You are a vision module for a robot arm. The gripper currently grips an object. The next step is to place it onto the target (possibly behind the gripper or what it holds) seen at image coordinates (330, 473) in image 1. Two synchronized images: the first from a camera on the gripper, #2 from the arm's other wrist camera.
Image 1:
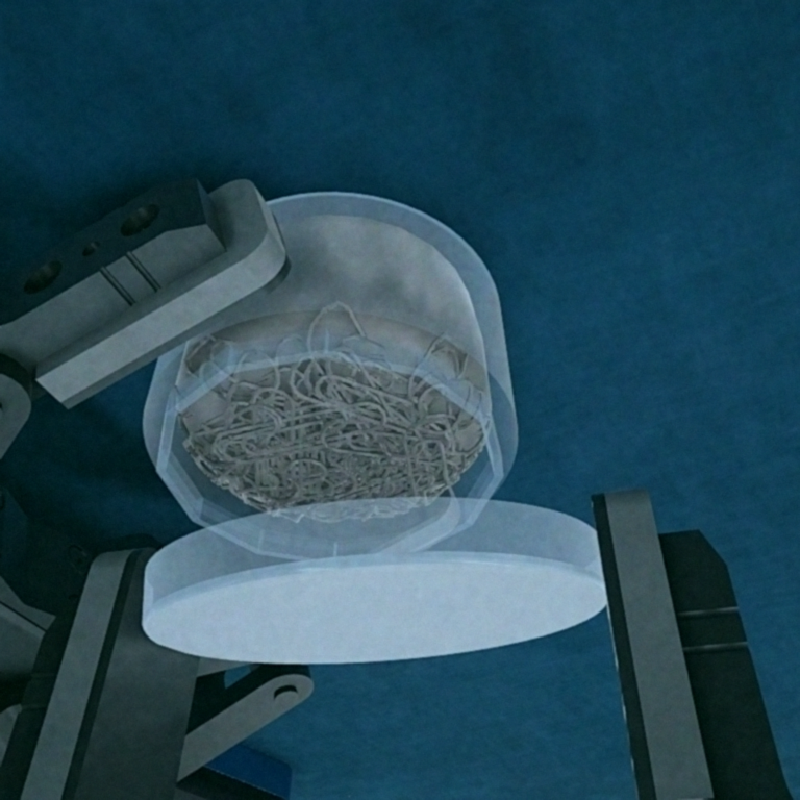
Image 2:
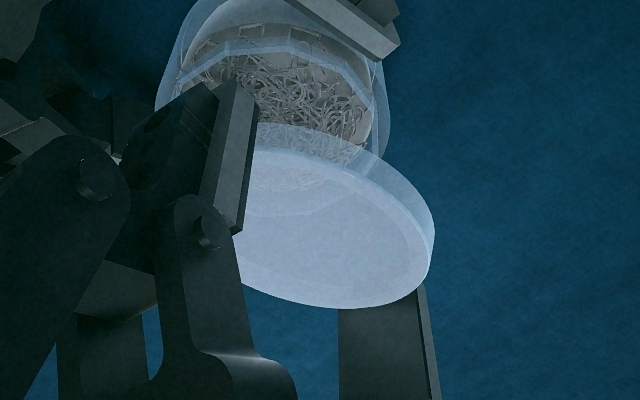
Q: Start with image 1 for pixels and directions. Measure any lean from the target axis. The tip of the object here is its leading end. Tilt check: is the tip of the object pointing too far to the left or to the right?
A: left
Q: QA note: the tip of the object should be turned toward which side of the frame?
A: Right
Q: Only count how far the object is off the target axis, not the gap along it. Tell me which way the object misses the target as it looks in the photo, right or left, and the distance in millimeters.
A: Right, 7 millimeters
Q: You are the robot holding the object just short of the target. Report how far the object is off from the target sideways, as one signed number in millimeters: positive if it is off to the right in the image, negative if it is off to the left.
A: +7 mm
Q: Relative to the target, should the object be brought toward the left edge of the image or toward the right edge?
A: It should be brought toward the left edge.
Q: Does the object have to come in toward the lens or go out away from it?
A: out
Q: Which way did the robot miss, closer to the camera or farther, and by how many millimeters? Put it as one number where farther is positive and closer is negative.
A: -6 mm
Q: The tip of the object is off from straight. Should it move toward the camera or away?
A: away
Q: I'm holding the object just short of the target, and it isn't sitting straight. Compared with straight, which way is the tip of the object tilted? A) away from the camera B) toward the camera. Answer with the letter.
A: B
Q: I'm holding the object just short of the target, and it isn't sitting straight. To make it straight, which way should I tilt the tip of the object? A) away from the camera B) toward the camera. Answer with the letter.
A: A
